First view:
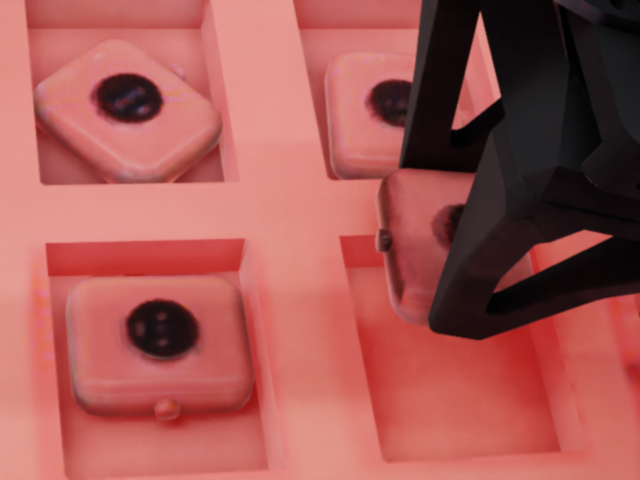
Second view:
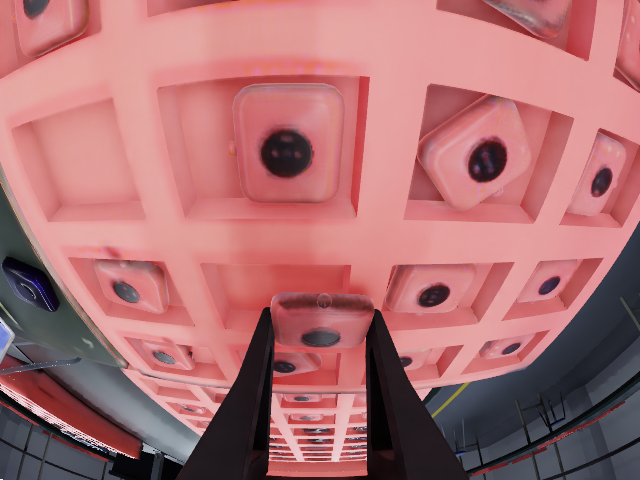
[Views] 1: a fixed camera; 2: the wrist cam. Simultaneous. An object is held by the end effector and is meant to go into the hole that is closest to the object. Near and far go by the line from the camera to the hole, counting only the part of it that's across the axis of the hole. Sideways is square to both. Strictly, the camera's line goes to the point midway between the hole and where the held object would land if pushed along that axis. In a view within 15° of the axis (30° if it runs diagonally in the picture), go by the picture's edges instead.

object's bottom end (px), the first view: [450, 257]
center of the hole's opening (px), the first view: [459, 340]
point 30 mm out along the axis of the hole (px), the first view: [492, 267]
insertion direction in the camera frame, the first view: [-0.18, 0.58, 0.80]
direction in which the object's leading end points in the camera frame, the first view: [-0.25, 0.57, 0.78]
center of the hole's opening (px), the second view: [278, 302]
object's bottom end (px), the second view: [321, 314]
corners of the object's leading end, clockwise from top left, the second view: [270, 289], [376, 292], [361, 334], [275, 331]
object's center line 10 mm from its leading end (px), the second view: [321, 335]
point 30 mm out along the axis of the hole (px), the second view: [273, 362]
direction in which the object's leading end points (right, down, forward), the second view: [0.00, -0.70, 0.72]
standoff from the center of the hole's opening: 6.7 mm
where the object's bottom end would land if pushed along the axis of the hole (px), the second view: [320, 302]
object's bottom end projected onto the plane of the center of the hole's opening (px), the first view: [444, 273]

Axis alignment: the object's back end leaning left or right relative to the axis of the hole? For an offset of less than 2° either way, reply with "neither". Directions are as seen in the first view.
right

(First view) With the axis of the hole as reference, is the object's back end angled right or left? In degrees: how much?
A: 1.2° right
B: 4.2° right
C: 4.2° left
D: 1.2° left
B

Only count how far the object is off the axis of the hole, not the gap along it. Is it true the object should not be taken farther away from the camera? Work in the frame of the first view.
Yes

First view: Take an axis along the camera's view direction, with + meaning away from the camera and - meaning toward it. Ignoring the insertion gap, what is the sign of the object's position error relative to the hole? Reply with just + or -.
+

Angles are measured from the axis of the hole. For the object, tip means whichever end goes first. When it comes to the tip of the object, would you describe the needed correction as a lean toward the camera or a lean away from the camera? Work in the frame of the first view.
Away

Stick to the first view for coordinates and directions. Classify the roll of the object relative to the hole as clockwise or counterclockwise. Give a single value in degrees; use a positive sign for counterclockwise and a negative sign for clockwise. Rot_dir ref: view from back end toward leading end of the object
-2.6

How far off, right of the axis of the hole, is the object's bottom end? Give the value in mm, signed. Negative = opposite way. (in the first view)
-9.5

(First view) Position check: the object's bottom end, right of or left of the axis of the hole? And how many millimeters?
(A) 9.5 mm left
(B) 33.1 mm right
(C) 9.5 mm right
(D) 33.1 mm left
A

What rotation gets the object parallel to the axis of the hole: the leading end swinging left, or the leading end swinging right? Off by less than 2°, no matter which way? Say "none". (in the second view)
none

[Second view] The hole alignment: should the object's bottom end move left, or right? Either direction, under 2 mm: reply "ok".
left
